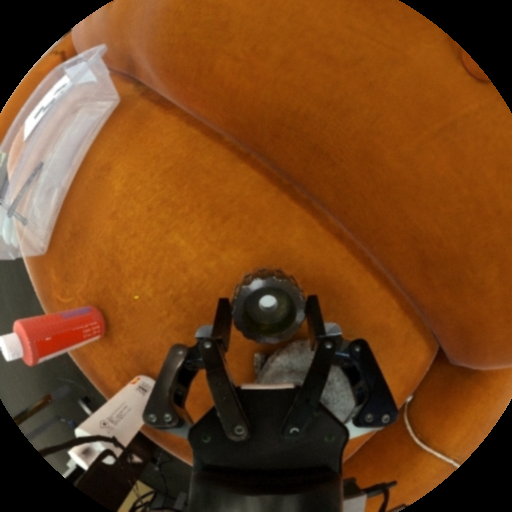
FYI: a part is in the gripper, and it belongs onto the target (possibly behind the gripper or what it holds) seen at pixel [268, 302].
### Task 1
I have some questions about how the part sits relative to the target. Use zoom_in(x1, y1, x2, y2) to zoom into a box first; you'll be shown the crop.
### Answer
zoom_in(210, 260, 320, 370)
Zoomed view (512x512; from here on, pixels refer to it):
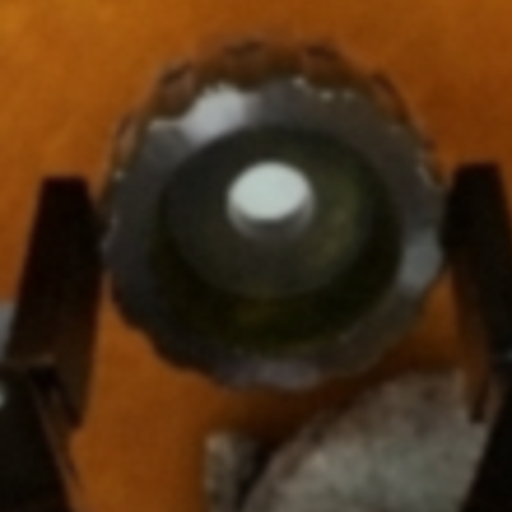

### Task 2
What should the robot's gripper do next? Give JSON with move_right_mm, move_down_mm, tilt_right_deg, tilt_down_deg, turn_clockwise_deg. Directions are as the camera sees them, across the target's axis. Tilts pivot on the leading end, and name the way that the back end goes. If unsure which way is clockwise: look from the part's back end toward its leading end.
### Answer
{"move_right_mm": 0.9, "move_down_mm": 4.9, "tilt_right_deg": -1, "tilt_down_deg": -10, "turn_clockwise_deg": 0}
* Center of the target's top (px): (272, 199)
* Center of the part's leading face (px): (268, 180)
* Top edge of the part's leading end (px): (269, 22)
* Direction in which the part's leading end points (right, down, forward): [0.02, -0.14, 0.99]
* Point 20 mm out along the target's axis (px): (274, 220)

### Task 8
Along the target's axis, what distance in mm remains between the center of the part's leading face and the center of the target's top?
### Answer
Can't tell exactly when looking along the axis: probably 0 to 13 mm. A side view would settle it.
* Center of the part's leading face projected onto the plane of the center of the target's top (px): (267, 174)
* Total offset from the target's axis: 5 mm
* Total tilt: 10.1°
